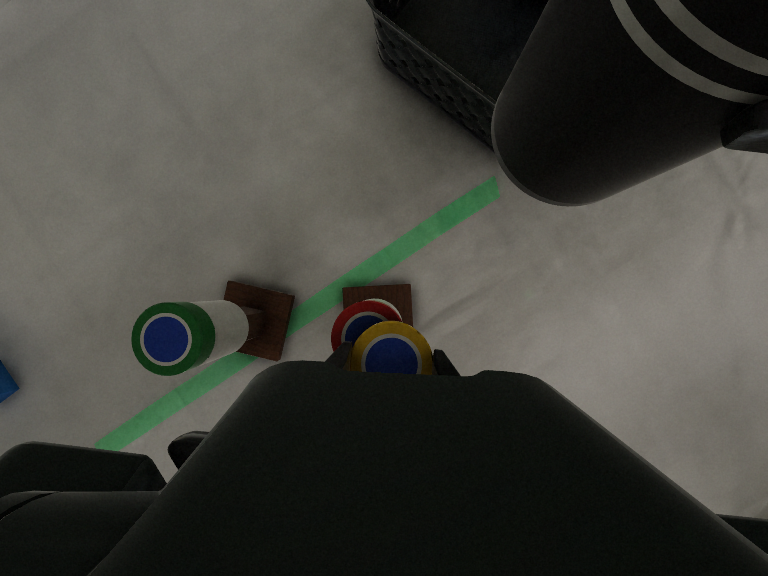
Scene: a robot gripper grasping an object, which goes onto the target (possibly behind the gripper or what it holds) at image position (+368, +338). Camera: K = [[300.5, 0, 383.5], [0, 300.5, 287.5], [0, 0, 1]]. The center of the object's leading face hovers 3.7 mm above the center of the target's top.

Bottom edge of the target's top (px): (368, 377)
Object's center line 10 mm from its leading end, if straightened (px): (391, 364)
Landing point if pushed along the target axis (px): (391, 358)
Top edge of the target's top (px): (368, 300)
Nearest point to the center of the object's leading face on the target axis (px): (367, 340)
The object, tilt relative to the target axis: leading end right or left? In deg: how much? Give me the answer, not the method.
Left, 0.7°
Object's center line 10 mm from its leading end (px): (391, 363)
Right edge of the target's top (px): (406, 339)
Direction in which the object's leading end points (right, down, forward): [0.02, 0.07, 1.00]
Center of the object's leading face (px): (391, 359)
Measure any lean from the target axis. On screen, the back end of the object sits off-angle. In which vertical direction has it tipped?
Up
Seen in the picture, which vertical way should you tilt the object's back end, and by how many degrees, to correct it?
Down, 4.0°
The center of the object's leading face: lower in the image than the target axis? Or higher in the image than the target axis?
Lower
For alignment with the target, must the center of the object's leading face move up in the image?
Yes
